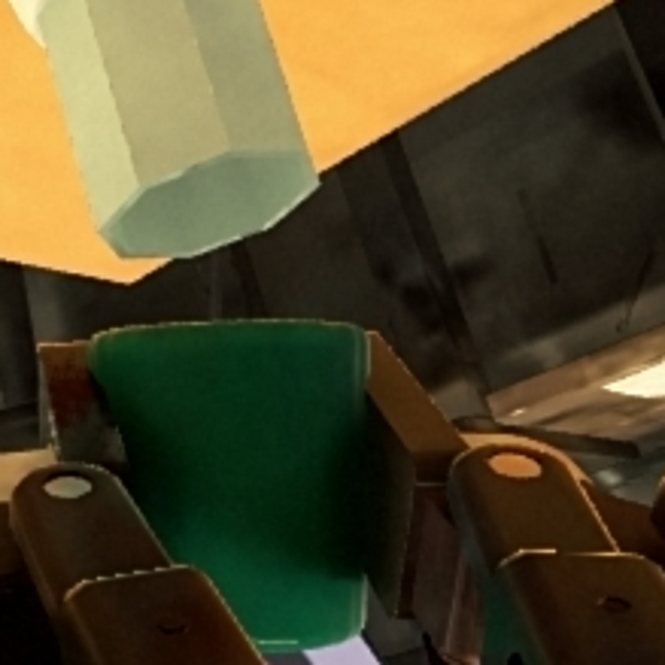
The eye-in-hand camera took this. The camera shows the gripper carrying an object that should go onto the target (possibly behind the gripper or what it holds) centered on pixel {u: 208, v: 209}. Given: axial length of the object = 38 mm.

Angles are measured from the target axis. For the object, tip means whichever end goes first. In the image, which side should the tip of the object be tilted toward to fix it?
Left
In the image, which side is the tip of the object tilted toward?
Right
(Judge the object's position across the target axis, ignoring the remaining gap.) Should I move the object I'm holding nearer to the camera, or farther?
I should move it nearer.
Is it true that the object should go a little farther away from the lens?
No
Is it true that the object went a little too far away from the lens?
Yes
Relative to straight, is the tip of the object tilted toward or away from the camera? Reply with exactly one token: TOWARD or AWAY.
TOWARD
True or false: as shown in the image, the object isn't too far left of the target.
False
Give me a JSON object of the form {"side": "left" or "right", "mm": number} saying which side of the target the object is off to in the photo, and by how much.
{"side": "left", "mm": 2}
